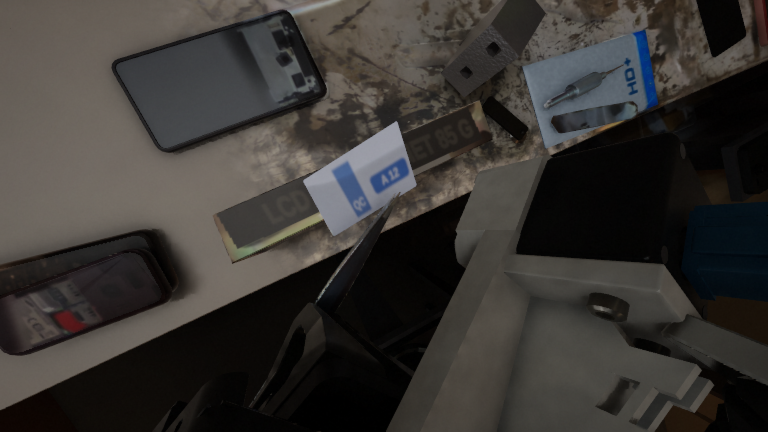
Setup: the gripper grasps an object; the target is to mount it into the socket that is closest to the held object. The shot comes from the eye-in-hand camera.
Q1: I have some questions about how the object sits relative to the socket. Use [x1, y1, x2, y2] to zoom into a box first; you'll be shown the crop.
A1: [300, 0, 640, 340]
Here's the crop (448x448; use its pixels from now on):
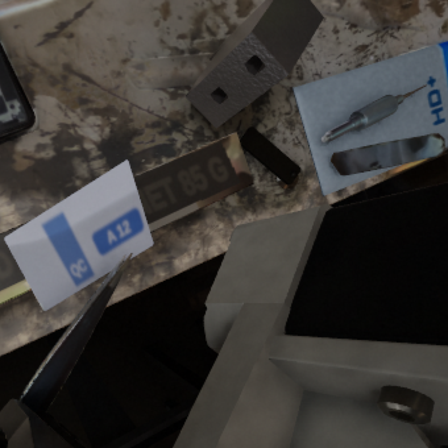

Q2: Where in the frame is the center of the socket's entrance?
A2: (254, 65)

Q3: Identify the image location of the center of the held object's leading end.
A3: (128, 253)

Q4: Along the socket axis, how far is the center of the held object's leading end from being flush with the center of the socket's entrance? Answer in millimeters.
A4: 140.5 mm

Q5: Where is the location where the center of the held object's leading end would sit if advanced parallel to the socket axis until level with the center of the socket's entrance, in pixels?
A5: (259, 56)

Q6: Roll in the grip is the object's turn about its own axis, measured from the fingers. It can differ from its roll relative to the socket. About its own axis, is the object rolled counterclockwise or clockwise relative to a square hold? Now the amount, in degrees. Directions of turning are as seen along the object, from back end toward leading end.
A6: Counterclockwise, 6°

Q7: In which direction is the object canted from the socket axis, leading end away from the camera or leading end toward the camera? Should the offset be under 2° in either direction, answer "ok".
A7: Toward

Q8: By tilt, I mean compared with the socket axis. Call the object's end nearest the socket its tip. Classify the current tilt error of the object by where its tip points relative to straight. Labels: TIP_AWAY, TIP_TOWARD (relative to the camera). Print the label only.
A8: TIP_TOWARD

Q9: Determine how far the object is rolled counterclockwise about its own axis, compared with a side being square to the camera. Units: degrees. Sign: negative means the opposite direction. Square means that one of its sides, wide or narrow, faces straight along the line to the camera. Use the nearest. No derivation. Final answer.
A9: -17

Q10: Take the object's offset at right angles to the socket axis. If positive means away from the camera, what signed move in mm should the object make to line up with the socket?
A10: +6.2 mm

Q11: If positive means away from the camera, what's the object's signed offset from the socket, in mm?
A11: -6.2 mm

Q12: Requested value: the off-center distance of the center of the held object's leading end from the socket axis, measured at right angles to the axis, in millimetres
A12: 6.2 mm
